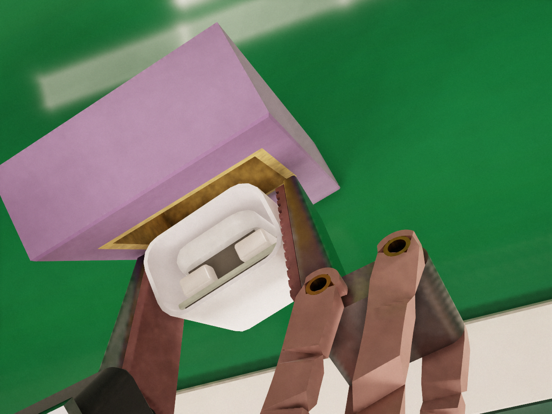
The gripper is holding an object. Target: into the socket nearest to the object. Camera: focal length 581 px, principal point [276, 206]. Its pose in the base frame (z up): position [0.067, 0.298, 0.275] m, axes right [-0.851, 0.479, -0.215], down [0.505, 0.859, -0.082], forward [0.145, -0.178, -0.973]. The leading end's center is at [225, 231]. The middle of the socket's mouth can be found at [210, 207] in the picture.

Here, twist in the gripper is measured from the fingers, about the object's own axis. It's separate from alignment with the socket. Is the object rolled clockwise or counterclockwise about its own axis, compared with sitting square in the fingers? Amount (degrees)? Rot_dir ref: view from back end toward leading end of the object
Counterclockwise, 1 degree
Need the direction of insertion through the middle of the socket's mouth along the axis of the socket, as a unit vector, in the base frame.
[0.00, -1.00, 0.00]
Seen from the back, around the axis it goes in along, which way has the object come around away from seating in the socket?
Counterclockwise
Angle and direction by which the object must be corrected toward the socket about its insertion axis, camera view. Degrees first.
2° clockwise
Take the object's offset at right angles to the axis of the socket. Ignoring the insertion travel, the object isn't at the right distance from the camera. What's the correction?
Bring it closer to the camera.
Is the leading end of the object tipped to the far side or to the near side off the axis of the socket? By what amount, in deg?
Far side, 16 degrees
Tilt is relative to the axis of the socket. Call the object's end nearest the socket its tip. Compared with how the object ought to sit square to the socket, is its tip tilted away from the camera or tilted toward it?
Away from the camera
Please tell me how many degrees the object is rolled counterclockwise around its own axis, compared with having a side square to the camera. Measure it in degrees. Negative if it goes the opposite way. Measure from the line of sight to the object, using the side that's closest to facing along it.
17
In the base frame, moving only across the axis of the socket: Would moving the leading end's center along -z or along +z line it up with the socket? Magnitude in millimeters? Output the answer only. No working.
+z, 12.2 mm
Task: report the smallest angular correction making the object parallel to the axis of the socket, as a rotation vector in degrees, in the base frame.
[-16, 0, -2]
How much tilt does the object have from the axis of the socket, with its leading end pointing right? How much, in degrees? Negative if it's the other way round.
2
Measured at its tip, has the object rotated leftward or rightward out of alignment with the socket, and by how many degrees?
Rightward, 2°
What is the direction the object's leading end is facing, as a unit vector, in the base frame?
[0.03, -0.96, -0.28]
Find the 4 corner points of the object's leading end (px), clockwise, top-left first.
[145, 243], [241, 179], [293, 221], [213, 272]
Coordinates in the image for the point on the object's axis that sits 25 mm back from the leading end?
[255, 294]
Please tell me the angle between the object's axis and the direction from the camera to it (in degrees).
63 degrees
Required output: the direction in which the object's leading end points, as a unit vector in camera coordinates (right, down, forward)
[-0.42, -0.79, 0.45]
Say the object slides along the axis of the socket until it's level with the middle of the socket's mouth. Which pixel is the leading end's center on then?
[216, 214]
